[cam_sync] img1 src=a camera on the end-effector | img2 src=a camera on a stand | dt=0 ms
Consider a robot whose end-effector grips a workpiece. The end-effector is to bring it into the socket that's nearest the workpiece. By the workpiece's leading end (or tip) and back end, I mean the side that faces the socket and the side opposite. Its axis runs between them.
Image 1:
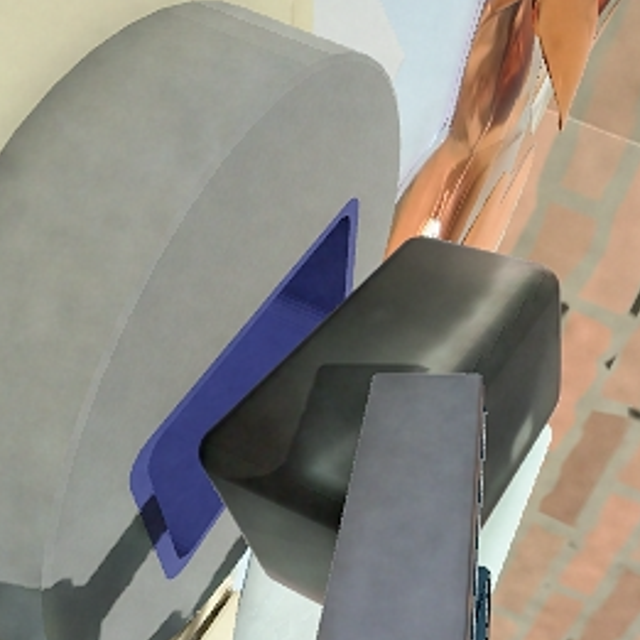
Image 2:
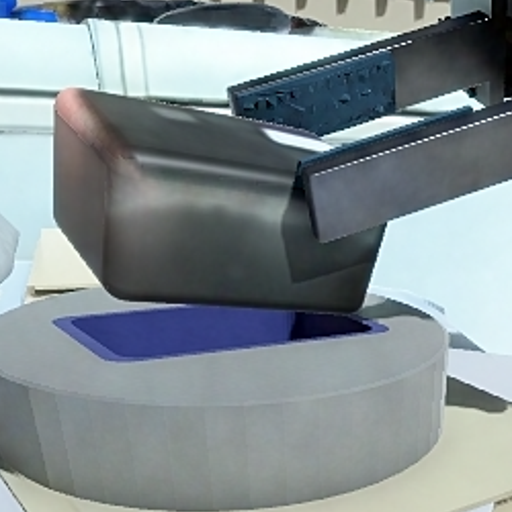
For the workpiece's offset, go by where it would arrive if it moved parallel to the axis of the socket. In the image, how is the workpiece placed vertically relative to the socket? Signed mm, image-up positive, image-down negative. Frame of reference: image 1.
+3.7 mm
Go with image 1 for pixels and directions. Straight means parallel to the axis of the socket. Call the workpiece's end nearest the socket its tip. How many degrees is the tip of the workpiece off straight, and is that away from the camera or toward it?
18°, away from the camera
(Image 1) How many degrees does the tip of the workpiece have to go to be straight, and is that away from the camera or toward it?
18°, toward the camera
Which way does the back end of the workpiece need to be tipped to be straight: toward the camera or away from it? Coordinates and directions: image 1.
The back end needs to be tipped away from the camera.
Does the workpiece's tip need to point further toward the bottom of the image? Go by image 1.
No
